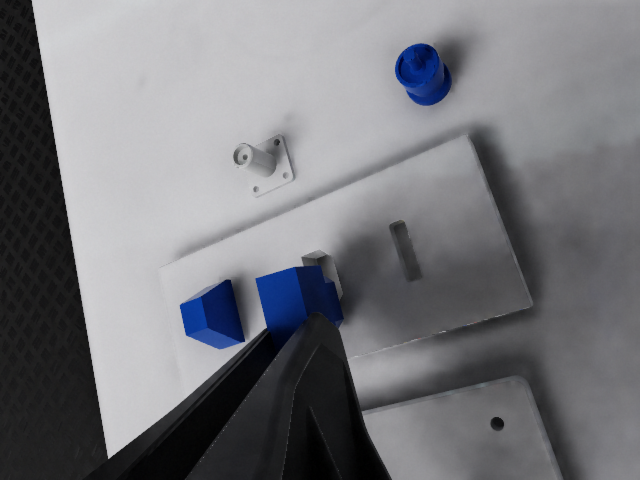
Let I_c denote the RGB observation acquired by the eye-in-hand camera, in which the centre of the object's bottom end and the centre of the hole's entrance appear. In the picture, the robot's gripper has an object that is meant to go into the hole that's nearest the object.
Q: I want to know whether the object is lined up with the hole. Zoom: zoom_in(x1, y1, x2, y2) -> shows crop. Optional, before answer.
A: zoom_in(220, 200, 400, 380)
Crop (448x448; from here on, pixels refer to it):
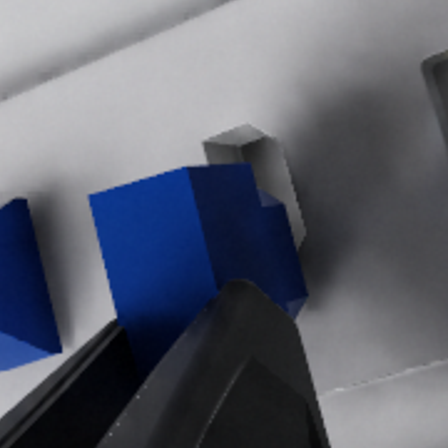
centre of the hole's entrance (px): (256, 199)
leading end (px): (264, 257)
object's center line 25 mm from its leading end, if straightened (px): (158, 262)
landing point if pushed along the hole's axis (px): (273, 257)
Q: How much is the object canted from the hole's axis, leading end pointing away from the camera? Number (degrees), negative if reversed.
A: 2.7
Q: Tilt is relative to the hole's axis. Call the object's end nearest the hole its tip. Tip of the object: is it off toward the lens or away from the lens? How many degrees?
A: Away from the lens, 2.7°
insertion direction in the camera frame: [0.44, 0.09, 0.89]
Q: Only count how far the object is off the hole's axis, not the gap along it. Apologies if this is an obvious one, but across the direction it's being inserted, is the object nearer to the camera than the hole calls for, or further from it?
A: nearer
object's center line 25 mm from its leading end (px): (168, 280)
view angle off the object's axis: 23.5 degrees
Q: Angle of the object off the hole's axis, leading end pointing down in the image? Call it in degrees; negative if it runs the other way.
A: -4.2
